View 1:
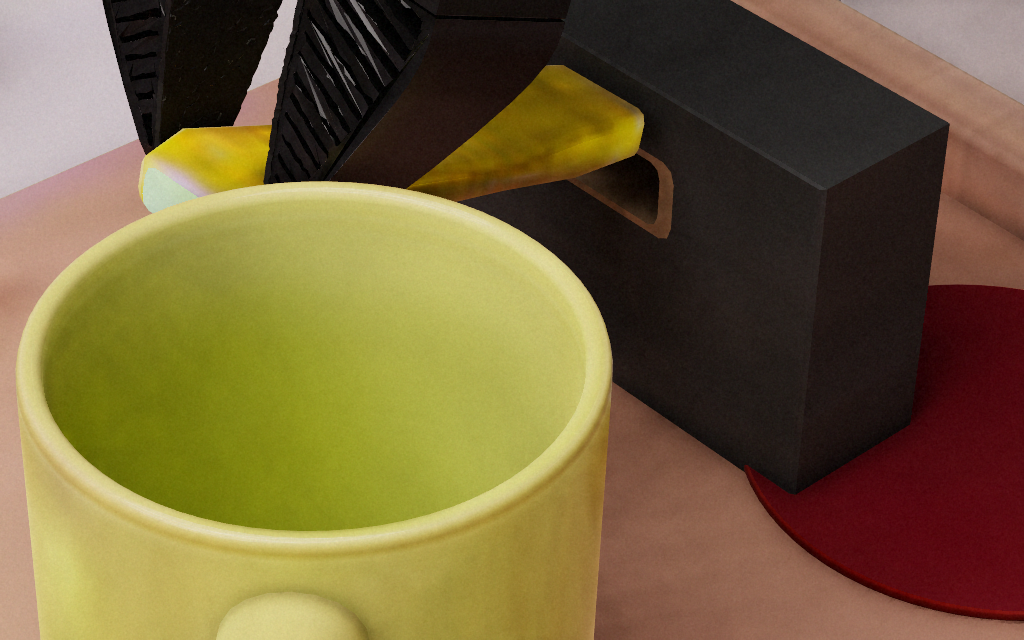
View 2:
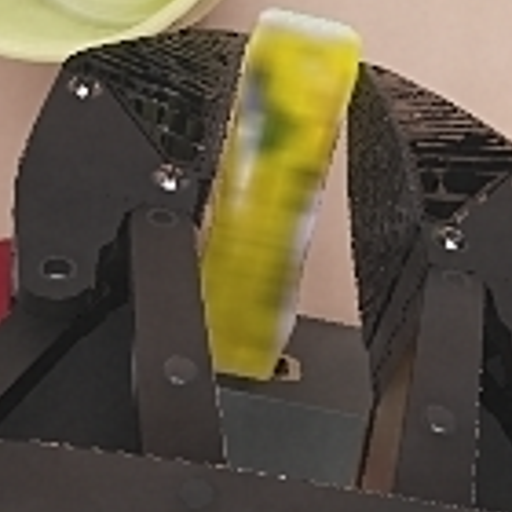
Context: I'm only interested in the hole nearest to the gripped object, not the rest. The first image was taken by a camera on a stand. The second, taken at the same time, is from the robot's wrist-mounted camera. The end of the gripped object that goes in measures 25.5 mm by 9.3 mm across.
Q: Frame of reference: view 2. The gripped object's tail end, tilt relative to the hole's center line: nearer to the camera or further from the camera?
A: Nearer

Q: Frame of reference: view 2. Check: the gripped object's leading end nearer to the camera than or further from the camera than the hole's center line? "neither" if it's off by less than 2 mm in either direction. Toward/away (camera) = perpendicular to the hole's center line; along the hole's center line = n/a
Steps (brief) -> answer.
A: View 2: leading end at (229, 365), hole at (237, 357)
View 1: leading end at (599, 108), hole at (600, 162)
Let g be the gap along the axis, d the offset away from view 2's camera, and s the offset to the right in view 2
s ≈ -1.7 mm
In view 2 it looks -2.4 mm out along the axis: 0.92 g + 0.4 d = -2.4
In view 1 it looks -8.2 mm across the axis (down is positive): 0.67 d - 0.74 s = -8.2
Solving: g = 3.5 mm, d = -14.1 mm
Answer: Nearer

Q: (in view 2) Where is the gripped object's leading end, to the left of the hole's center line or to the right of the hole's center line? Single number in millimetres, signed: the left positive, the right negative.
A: 1.7

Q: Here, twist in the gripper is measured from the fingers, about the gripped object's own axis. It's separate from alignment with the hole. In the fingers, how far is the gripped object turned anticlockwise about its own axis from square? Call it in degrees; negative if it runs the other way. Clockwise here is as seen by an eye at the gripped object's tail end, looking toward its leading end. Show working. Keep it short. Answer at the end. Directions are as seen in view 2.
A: Across its leading end, its midline runs from (186, 357) to (271, 373)
Square in the fingers, that would run from (186, 358) to (271, 372)
So it's rolled about 1° clockwise
Answer: -1

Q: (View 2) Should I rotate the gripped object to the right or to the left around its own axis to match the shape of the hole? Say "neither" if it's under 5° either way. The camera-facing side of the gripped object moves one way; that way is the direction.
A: neither
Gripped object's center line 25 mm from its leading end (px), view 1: (496, 128)
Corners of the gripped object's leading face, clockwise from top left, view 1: (559, 59), (651, 112), (640, 159), (548, 105)
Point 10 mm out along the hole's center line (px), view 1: (557, 183)
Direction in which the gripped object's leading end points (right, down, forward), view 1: [0.70, -0.18, 0.69]
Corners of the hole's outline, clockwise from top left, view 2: (187, 338), (287, 358), (289, 377), (183, 356)
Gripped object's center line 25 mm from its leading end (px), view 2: (247, 286)
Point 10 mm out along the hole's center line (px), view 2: (245, 324)
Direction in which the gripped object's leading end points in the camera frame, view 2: [-0.22, 0.85, 0.47]
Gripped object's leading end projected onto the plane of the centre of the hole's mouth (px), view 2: (226, 377)
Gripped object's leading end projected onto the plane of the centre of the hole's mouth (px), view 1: (613, 101)
